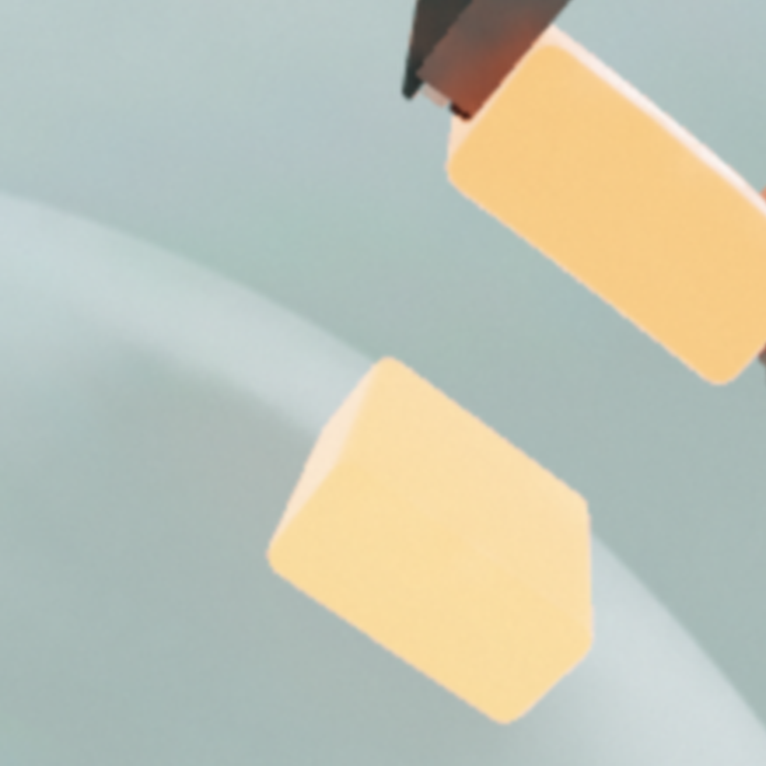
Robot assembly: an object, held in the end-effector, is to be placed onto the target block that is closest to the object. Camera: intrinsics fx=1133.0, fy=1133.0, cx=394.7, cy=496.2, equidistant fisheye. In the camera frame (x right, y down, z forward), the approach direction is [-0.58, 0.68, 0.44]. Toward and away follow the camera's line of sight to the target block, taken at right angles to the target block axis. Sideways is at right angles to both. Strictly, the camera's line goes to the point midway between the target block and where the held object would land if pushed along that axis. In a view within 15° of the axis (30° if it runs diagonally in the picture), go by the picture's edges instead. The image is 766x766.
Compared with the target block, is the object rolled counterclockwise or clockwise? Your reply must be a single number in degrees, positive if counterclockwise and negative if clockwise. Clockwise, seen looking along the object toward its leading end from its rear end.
4
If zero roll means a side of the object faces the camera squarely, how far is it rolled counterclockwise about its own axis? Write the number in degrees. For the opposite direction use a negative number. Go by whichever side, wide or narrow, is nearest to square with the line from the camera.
14
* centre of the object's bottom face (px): (572, 241)
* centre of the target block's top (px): (485, 484)
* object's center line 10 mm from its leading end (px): (640, 160)
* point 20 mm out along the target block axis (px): (610, 344)
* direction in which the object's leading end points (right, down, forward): [-0.59, 0.69, 0.43]
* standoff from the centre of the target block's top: 25.9 mm
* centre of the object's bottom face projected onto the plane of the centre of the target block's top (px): (410, 433)
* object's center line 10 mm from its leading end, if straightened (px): (640, 161)
